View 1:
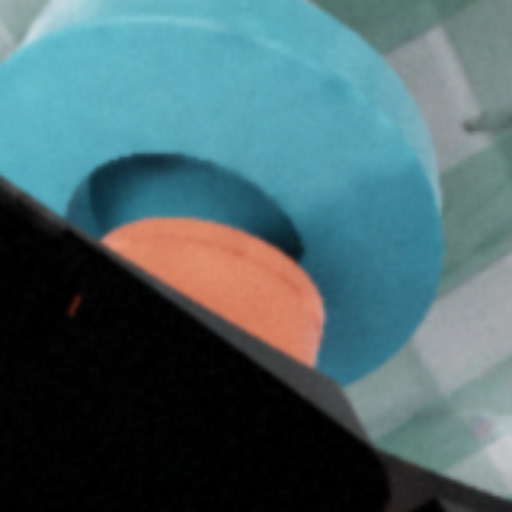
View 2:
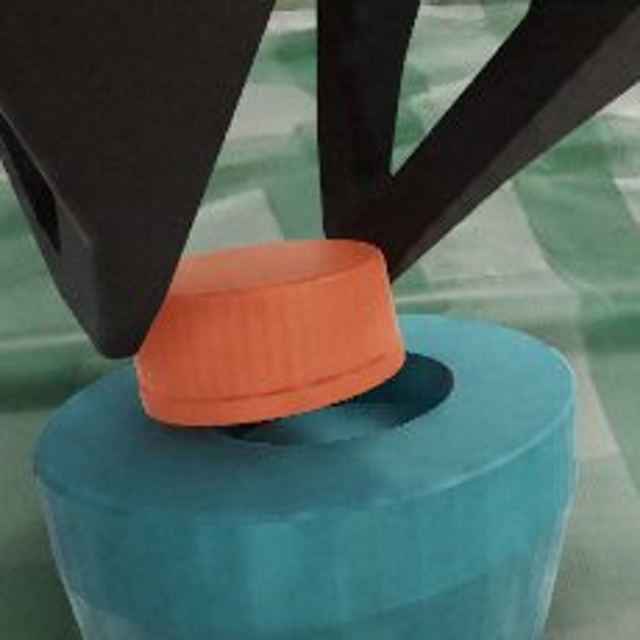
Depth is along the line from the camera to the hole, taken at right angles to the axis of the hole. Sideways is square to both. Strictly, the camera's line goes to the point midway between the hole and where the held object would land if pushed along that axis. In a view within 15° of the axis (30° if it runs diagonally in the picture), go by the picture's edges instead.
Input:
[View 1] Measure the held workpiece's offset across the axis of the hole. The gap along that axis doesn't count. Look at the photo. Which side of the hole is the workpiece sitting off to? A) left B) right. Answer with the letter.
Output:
B

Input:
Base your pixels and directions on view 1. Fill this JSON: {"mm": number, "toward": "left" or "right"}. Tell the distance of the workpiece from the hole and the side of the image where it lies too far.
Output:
{"mm": 5, "toward": "right"}

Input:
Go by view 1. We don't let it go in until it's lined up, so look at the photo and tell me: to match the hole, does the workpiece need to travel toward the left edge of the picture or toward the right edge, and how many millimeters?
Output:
Toward the left edge, 5 mm

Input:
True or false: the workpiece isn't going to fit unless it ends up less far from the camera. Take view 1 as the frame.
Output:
True

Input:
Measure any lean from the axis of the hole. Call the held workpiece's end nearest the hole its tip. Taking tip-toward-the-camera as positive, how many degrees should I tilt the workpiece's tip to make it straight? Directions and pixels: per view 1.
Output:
-6 degrees
